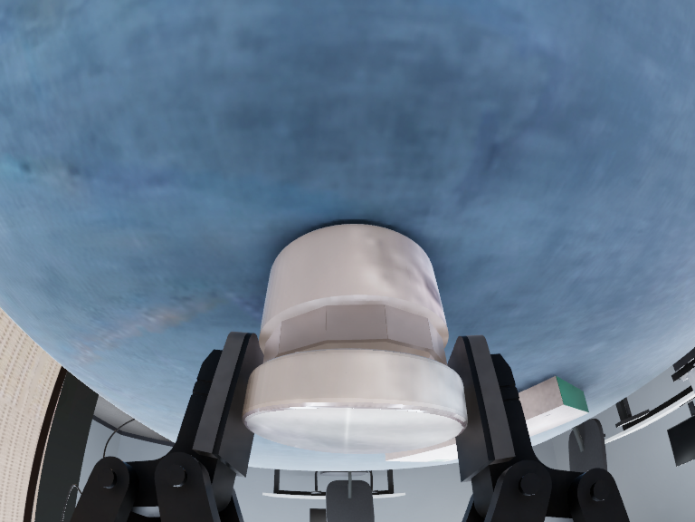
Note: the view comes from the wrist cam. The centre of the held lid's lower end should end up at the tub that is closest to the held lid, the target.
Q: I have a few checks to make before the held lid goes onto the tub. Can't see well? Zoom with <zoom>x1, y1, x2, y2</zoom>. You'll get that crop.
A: <zoom>200, 192, 530, 522</zoom>
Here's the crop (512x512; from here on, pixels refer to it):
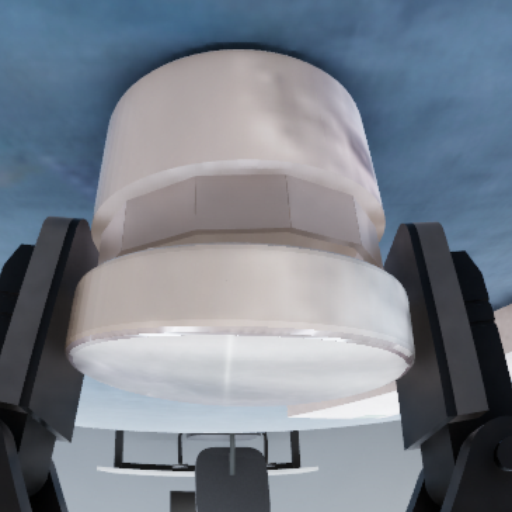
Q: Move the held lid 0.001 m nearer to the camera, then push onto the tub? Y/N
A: No. That move goes the wrong way. Tilt the held lid's rear end 3 degrees to the right, pivoting on its leading end. Move the held lid 0.001 m further from the camera. Then guide it straight on.
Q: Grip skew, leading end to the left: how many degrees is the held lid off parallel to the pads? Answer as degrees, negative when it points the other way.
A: 0
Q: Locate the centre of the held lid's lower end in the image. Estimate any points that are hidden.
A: (240, 313)
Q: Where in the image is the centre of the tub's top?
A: (240, 294)
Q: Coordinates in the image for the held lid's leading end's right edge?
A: (401, 309)
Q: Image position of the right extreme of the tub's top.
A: (380, 284)
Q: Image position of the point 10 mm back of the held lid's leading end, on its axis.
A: (239, 367)
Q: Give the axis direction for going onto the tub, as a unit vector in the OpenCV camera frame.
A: [-0.02, -0.74, 0.67]
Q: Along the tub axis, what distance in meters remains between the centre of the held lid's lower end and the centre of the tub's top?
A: 0.004 m
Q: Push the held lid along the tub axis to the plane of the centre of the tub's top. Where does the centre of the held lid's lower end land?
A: (240, 292)
